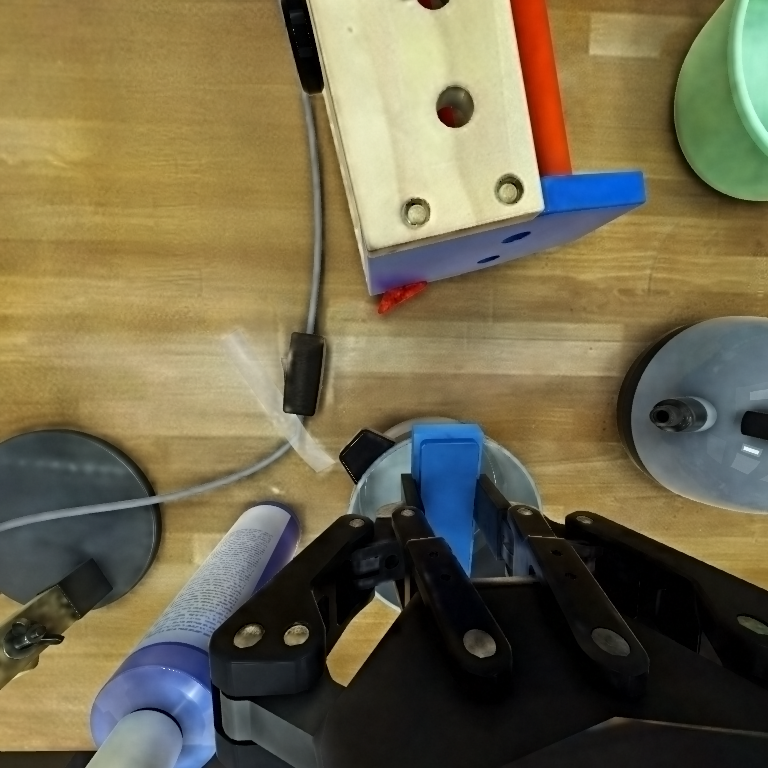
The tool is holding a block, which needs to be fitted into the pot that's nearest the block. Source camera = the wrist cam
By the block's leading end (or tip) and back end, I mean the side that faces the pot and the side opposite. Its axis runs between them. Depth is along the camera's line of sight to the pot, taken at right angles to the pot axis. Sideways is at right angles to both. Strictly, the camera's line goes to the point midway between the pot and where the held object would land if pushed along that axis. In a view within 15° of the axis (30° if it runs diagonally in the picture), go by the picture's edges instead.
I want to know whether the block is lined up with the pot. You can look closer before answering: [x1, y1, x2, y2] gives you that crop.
[160, 270, 610, 720]
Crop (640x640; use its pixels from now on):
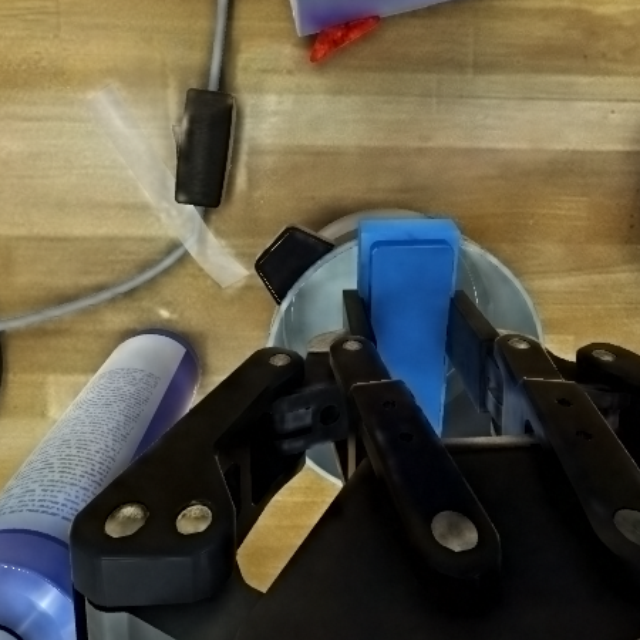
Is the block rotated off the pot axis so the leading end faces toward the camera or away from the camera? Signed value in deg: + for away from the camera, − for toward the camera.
-11
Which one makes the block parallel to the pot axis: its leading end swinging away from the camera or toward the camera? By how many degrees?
Away, 11 degrees
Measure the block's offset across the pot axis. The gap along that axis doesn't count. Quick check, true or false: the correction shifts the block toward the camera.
False
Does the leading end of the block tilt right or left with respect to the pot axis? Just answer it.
Right
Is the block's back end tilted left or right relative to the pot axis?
Left
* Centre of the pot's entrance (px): [405, 368]
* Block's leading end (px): [398, 338]
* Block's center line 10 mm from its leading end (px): [404, 357]
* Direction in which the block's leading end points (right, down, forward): [-0.02, -0.30, 0.95]
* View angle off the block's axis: 40 degrees
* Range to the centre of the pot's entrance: 22.5 cm
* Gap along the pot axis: 29 mm
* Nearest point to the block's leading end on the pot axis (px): [422, 410]
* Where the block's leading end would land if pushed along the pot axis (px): [385, 305]
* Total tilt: 11 degrees
